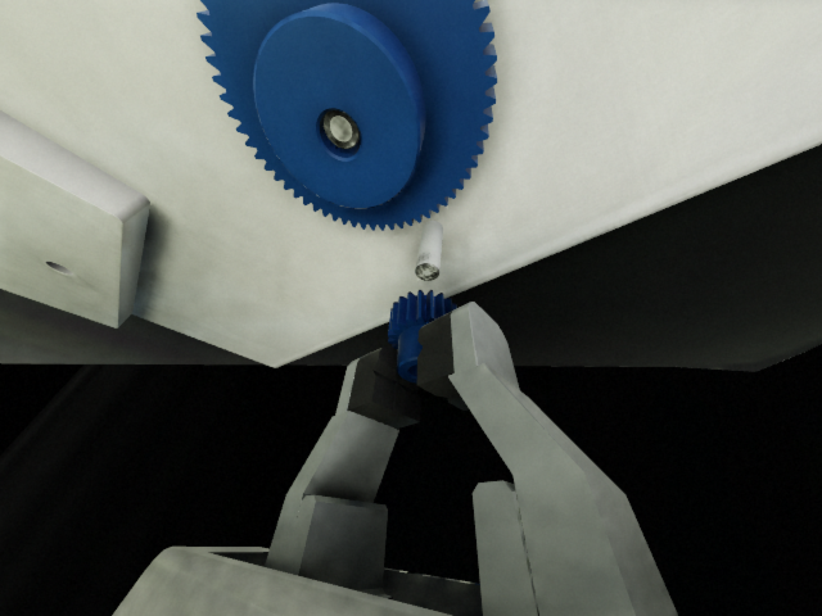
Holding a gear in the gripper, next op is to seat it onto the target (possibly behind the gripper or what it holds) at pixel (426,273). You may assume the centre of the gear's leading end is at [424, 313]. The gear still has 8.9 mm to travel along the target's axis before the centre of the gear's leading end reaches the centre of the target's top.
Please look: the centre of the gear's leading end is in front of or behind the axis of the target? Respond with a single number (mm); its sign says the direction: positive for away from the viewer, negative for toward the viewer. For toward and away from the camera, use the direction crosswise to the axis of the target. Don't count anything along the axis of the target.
9.3
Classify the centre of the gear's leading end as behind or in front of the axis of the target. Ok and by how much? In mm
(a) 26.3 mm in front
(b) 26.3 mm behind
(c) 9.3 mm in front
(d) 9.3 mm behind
d
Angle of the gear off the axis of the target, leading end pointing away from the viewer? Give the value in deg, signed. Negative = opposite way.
6
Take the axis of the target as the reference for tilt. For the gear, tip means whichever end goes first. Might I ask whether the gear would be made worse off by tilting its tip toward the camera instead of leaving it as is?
No
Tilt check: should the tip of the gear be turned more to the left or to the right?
right
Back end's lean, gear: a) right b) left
a
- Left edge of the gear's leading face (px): [390, 311]
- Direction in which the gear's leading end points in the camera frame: [0.03, -0.75, 0.66]
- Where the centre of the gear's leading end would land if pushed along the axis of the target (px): [426, 292]
